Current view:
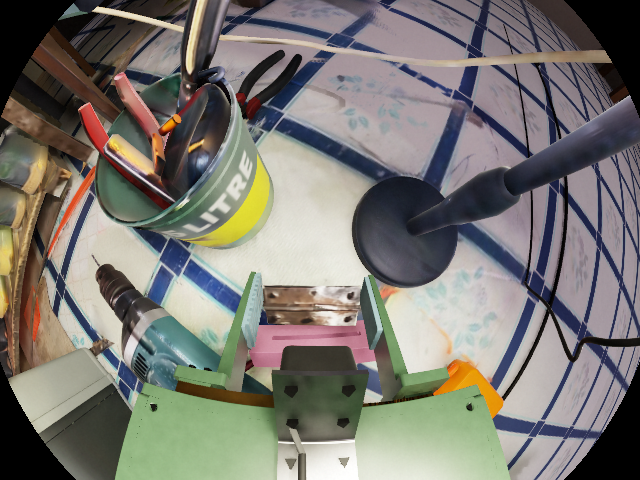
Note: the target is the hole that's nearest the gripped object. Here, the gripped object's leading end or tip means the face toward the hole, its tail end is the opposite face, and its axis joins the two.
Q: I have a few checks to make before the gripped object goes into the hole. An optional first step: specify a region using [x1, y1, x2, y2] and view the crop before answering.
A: [210, 210, 410, 410]
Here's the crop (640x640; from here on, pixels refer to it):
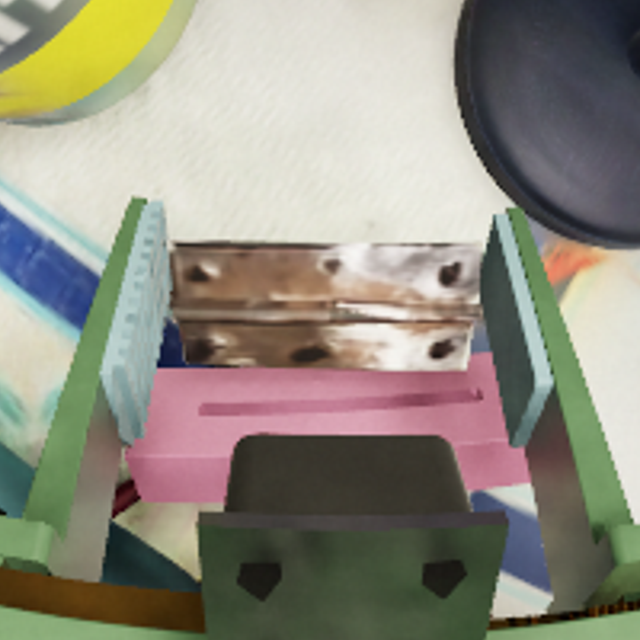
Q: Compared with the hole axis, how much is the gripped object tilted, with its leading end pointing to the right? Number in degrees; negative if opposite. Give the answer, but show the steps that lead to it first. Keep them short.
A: Leading end at (326, 368)
30 mm back along its center line: (333, 276)
If it were straight, that would be at (318, 275)
The difference has a component of 14.0 px to the right
At about 4.44 px/mm, that's 14.0 / 4.44 = 3.2 mm
Its tail end leans asin(3.2 / 30) = 6° that way, so its leading end points to the left
=> -6
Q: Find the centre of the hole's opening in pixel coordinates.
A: (340, 405)
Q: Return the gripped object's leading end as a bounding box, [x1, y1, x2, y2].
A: [186, 360, 466, 371]
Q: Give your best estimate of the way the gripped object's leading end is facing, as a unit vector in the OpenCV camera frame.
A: [-0.06, 0.90, 0.43]
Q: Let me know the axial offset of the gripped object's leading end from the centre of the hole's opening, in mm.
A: 14.8 mm
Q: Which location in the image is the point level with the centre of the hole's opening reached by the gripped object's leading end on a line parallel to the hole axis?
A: (330, 407)
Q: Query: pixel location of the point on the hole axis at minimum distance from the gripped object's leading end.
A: (337, 366)
